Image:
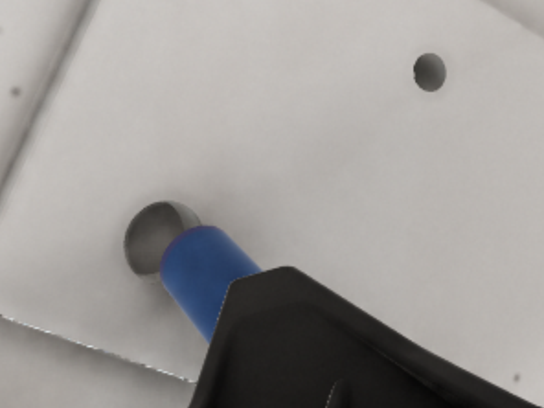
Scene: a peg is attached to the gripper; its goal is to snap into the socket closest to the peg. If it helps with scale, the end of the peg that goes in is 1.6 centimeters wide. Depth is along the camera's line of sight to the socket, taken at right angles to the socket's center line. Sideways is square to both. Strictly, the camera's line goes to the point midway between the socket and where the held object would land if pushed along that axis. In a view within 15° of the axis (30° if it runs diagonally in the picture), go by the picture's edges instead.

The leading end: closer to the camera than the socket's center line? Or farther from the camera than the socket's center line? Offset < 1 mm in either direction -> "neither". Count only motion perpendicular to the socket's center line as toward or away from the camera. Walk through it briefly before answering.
Leading end at (196, 261), socket at (165, 242)
Gap along the axis ≈ 7.0 mm
Pushed straight in, it lands at (185, 256)
Its miss has a component of 23.7 px farther from the camera
Scale that way ≈ 4.66 px/mm
Offset = 23.7 / 4.66 = 5.1 mm
Answer: Farther

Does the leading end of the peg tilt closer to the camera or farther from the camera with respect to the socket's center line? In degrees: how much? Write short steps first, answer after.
Leading end at (196, 261)
10 mm back along its center line: (217, 285)
If it were straight, that would be at (214, 267)
The difference has a component of 10.5 px farther from the camera
At about 4.92 px/mm, that's 10.5 / 4.92 = 2.1 mm
Its tail end leans asin(2.1 / 10) = 12° that way, so its leading end points closer to the camera
Answer: Closer, 12 degrees

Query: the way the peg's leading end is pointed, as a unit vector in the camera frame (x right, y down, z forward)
[-0.50, -0.32, 0.81]
